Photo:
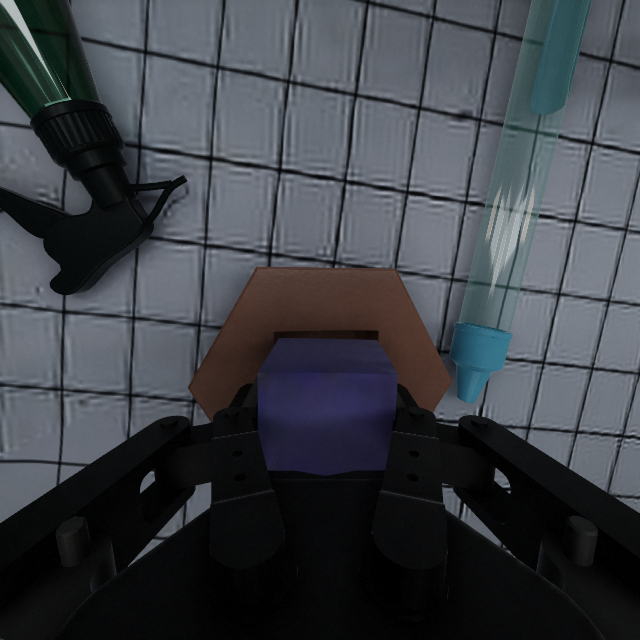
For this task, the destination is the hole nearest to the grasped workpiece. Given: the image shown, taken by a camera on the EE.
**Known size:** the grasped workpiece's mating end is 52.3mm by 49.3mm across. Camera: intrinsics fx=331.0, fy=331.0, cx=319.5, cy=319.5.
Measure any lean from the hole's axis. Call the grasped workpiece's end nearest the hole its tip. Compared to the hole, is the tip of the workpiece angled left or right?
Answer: Right.
